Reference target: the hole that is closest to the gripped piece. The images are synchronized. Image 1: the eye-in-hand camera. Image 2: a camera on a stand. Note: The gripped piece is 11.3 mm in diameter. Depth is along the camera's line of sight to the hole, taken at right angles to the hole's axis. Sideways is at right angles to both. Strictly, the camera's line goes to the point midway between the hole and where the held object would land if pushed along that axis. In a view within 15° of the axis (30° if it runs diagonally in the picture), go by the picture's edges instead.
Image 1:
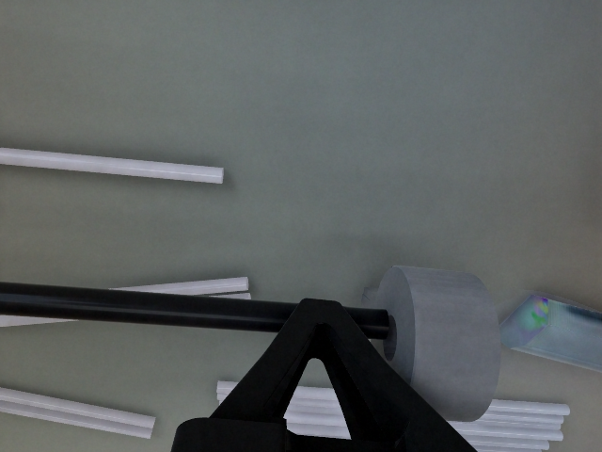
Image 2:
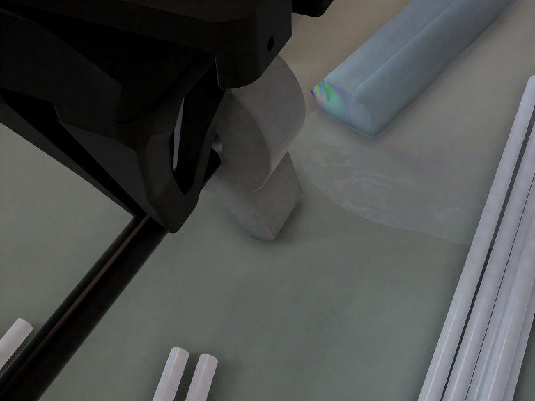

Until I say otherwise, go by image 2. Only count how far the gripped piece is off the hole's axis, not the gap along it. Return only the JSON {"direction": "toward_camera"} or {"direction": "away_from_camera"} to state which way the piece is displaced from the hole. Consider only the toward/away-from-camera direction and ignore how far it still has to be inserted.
{"direction": "away_from_camera"}
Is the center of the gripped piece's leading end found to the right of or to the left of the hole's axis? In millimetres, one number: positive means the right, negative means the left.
5
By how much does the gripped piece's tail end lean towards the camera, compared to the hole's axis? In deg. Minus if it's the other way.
1
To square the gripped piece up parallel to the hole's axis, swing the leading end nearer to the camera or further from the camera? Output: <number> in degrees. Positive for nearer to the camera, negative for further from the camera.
1
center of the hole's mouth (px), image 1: (389, 337)
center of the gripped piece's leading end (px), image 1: (384, 324)
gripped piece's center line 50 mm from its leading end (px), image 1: (250, 315)
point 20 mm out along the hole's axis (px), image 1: (334, 333)
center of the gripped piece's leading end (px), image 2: (206, 156)
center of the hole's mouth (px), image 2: (200, 138)
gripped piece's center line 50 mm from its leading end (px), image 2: (121, 261)
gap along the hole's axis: 0 mm
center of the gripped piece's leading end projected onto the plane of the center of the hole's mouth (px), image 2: (206, 156)
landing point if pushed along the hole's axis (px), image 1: (385, 324)
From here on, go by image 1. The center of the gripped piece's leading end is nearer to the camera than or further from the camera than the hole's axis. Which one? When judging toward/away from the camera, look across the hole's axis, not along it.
further
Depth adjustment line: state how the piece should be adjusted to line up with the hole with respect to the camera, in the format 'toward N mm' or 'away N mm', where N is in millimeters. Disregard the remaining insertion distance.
toward 6 mm
